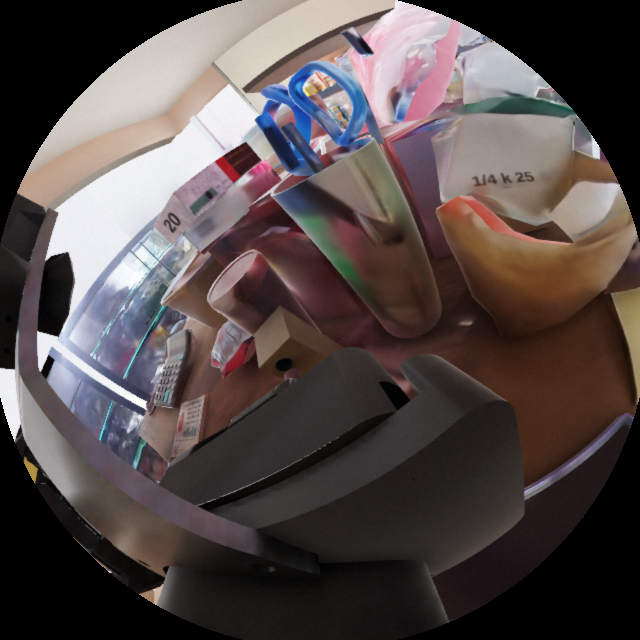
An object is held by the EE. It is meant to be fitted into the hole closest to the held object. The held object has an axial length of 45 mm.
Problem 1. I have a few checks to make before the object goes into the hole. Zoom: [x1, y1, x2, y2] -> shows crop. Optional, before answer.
[250, 310, 350, 410]
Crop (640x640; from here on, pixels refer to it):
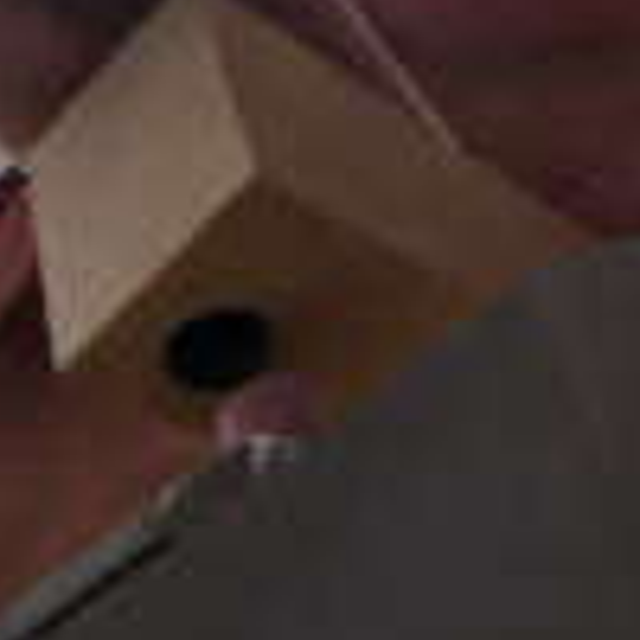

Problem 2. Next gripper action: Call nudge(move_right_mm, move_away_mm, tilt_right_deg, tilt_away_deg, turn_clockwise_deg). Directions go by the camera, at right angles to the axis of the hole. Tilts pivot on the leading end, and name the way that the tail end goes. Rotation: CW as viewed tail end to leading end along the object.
nudge(-2.7, -1.3, -6, -4, 0)
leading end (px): (265, 408)
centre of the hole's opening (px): (220, 351)
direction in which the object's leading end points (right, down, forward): [-0.41, -0.59, 0.69]
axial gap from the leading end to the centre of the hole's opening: 7.5 mm
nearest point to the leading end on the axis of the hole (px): (235, 408)
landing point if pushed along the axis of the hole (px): (249, 353)
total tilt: 7.7°
